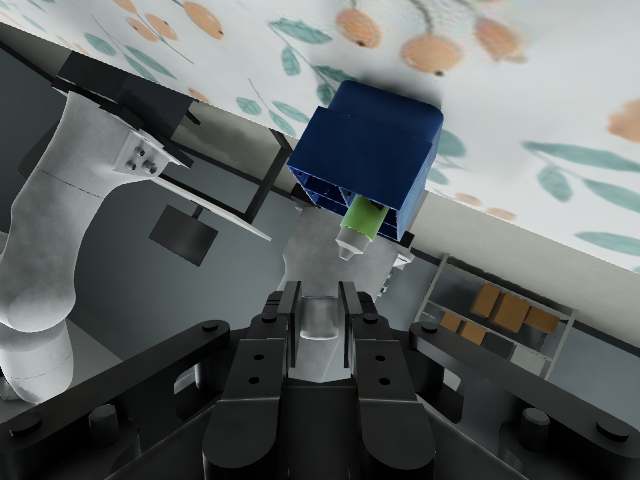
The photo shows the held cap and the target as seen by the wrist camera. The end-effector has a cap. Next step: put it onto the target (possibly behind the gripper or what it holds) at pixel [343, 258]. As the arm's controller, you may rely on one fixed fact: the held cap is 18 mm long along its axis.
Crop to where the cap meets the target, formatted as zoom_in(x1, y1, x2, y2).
zoom_in(260, 230, 390, 360)
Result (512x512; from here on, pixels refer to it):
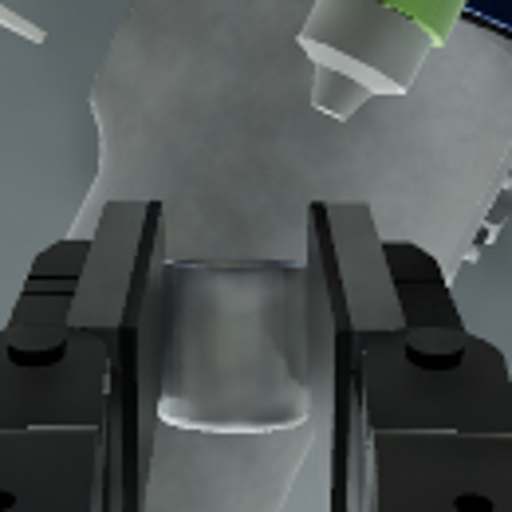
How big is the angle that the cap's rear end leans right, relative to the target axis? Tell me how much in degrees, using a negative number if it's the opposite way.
27
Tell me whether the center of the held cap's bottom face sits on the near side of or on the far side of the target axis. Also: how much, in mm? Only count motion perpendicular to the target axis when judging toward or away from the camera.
Can't tell exactly from this view: probably between 17.0 mm to the near side and 7.0 mm to the far side. I'd look again from closer, or from another side.
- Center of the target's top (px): (327, 111)
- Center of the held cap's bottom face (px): (235, 262)
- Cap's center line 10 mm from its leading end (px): (234, 347)
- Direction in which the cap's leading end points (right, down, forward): [0.01, -0.99, 0.11]
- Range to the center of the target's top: 16.4 cm
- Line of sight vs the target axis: 85°
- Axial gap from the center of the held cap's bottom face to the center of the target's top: 21.4 mm
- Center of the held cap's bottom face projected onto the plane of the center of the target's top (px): (316, 103)
